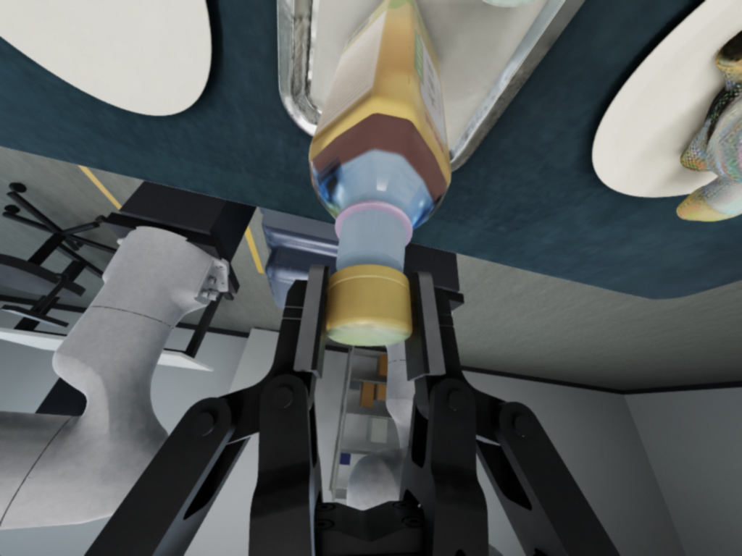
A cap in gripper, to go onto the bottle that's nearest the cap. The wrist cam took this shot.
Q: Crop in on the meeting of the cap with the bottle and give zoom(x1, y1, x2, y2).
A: zoom(310, 220, 460, 370)
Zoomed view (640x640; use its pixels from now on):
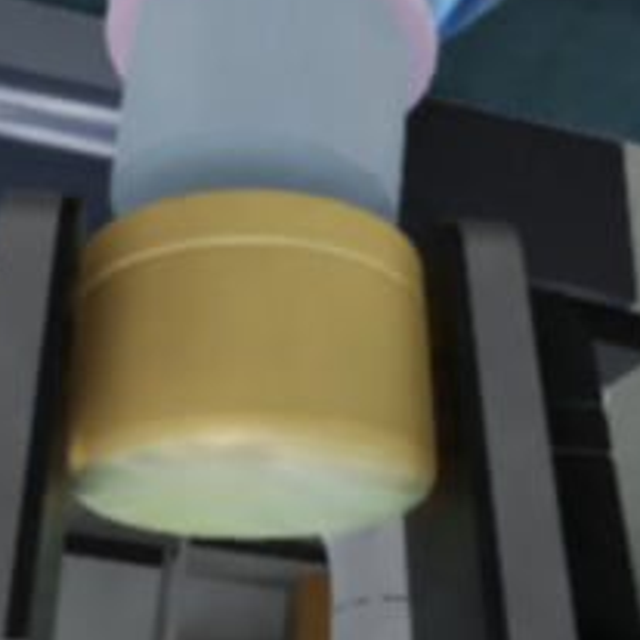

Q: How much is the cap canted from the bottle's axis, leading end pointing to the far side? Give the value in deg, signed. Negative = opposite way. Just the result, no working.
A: -1.1

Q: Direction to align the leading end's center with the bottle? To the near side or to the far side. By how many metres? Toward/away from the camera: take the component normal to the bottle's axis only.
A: Near side, 0.0034 m
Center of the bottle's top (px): [252, 216]
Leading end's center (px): [249, 276]
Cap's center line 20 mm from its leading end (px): [249, 485]
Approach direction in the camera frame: [0.10, -0.86, 0.51]
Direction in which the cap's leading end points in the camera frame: [0.00, -0.87, 0.48]
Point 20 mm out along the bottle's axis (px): [228, 416]
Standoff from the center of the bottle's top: 0.0046 m
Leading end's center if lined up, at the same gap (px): [247, 258]
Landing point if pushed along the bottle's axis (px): [254, 235]
